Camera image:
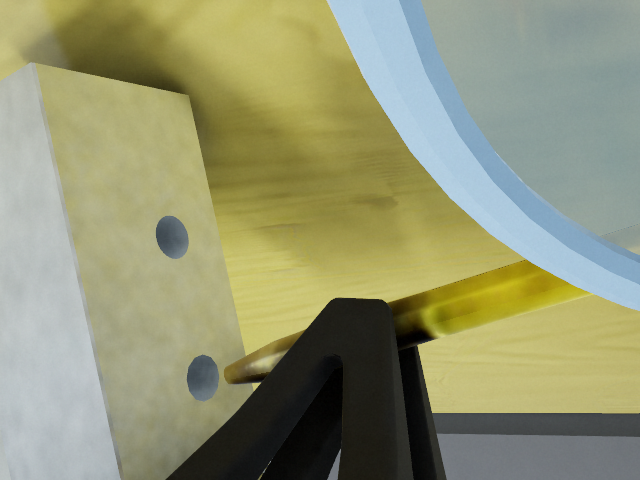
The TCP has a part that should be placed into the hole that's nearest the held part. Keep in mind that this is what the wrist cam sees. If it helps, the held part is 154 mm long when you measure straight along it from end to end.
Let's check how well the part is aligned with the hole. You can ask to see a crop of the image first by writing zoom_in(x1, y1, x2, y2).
zoom_in(120, 300, 290, 470)
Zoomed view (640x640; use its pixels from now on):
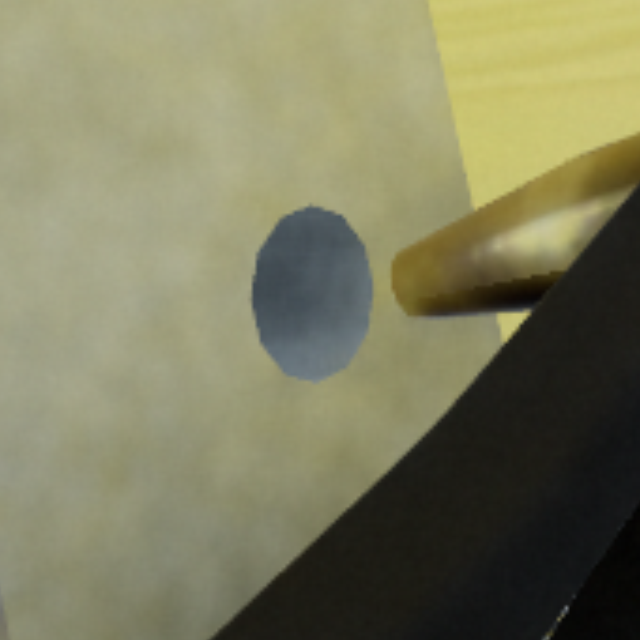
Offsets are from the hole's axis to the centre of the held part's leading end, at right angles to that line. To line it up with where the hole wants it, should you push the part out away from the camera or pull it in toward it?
Push out
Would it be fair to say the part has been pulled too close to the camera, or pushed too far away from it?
pulled
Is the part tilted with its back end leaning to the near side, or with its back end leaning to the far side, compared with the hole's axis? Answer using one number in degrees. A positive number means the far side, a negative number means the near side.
4.3
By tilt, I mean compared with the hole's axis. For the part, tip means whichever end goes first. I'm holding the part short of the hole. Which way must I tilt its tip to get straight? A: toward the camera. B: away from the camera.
B
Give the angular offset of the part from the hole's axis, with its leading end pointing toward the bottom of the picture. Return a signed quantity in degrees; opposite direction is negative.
9.1
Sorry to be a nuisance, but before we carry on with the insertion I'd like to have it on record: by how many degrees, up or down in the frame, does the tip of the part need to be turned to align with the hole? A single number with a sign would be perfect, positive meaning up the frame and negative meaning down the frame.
+9.1°
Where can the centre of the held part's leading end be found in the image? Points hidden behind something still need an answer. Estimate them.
x=413, y=283
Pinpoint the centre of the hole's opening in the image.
x=314, y=292
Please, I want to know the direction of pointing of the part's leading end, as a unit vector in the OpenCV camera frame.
[-0.86, 0.34, 0.38]
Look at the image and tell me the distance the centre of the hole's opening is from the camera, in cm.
15.5 cm
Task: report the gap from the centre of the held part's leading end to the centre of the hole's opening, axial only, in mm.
12.7 mm
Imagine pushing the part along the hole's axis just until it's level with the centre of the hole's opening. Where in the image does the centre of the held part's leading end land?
x=276, y=297
